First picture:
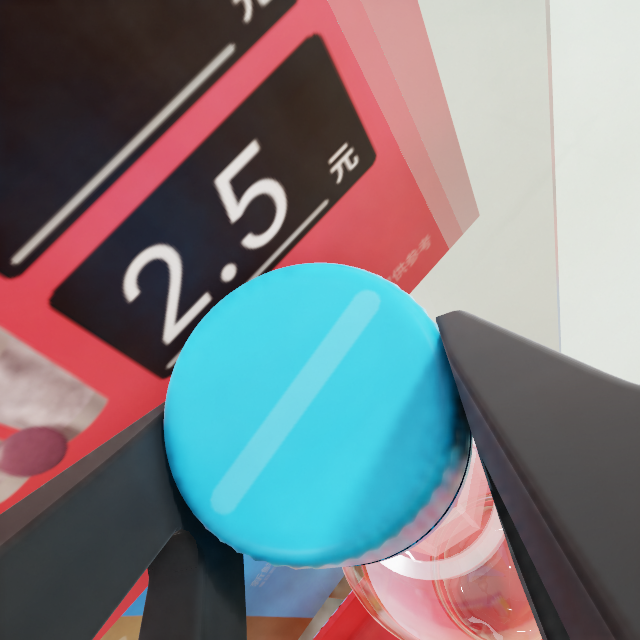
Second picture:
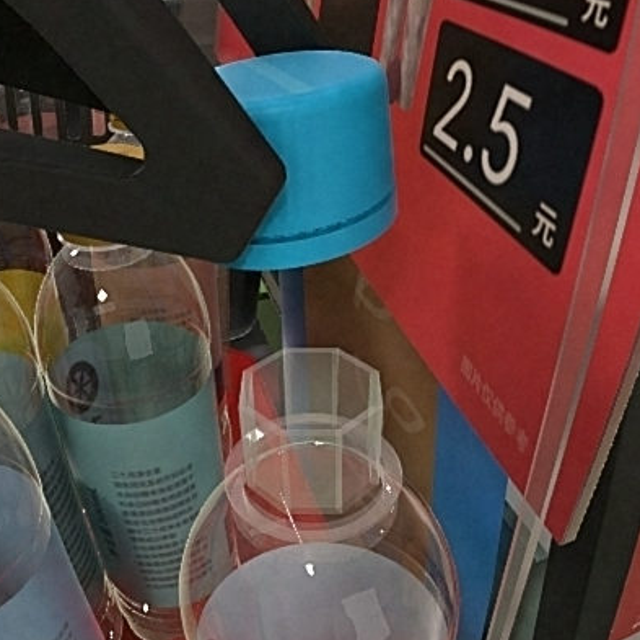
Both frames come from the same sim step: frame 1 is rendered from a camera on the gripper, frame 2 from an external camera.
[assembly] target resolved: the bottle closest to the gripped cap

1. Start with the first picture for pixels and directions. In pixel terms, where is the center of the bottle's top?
(402, 466)

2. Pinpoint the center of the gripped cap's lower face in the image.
(348, 434)

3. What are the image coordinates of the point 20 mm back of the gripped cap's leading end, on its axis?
(298, 399)

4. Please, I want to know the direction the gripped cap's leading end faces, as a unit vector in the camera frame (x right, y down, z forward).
[0.27, 0.33, 0.90]

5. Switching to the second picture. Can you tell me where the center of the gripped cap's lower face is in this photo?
(292, 216)

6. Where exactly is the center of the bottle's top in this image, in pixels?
(310, 388)

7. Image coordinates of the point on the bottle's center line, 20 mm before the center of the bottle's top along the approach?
(310, 278)

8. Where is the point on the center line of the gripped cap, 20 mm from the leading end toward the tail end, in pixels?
(274, 77)

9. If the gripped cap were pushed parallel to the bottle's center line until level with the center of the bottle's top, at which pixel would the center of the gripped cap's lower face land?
(294, 383)

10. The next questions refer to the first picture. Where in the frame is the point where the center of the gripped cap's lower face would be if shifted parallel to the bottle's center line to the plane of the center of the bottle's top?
(404, 485)

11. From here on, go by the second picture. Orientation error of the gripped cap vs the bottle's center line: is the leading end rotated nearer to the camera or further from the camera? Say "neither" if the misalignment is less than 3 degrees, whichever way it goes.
neither

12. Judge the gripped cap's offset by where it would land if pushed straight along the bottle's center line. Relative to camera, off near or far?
Far

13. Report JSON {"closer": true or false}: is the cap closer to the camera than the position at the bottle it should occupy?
{"closer": false}

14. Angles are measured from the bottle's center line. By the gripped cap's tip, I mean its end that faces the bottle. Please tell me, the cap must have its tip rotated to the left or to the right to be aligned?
To the left.

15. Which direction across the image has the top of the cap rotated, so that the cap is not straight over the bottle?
Left

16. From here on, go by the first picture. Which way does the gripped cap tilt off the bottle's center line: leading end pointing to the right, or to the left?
left

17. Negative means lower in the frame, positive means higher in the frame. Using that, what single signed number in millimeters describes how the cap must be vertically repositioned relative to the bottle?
+3 mm

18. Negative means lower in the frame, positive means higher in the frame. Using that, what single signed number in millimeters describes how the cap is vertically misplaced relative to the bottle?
-3 mm

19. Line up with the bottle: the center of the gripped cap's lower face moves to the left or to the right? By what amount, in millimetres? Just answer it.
0 mm
